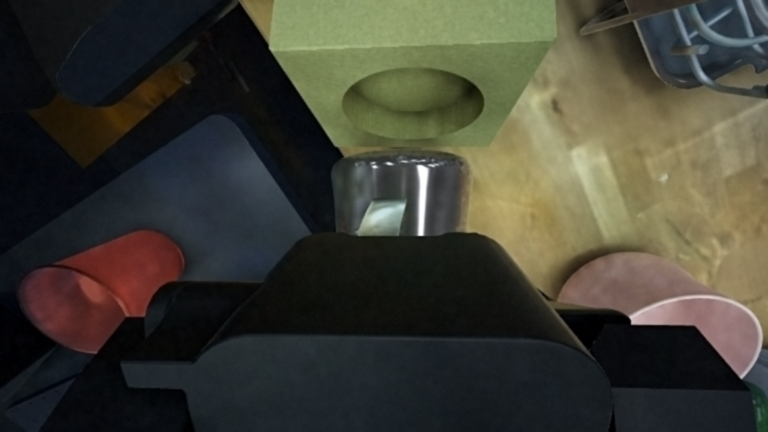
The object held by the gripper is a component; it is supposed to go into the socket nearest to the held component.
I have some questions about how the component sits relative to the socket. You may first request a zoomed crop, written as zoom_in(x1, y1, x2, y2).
zoom_in(220, 0, 560, 340)
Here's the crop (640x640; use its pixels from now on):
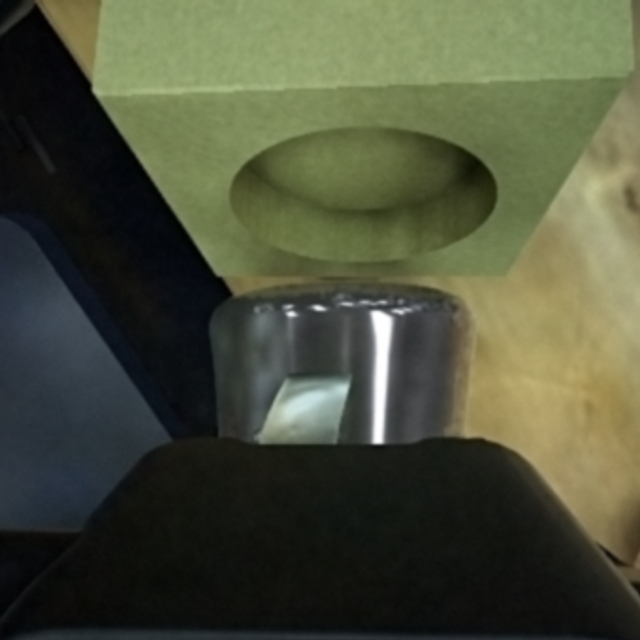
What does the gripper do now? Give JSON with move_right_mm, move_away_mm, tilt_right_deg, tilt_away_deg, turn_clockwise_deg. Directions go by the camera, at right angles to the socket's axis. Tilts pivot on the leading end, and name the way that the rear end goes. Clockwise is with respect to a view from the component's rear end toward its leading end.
{"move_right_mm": 4.8, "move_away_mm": 3.1, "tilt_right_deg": -2, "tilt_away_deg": -9, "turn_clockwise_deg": 0}
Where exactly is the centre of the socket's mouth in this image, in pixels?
(360, 209)
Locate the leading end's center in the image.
(341, 303)
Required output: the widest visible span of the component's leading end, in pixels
241
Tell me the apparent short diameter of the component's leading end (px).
44
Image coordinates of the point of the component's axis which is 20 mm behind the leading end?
(341, 371)
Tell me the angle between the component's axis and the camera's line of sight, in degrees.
80
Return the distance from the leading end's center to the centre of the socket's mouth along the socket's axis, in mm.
31.2
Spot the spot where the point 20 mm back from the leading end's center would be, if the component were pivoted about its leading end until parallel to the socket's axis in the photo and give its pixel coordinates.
(339, 369)
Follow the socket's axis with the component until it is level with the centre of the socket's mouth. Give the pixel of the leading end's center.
(344, 204)
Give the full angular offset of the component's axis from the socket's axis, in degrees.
9
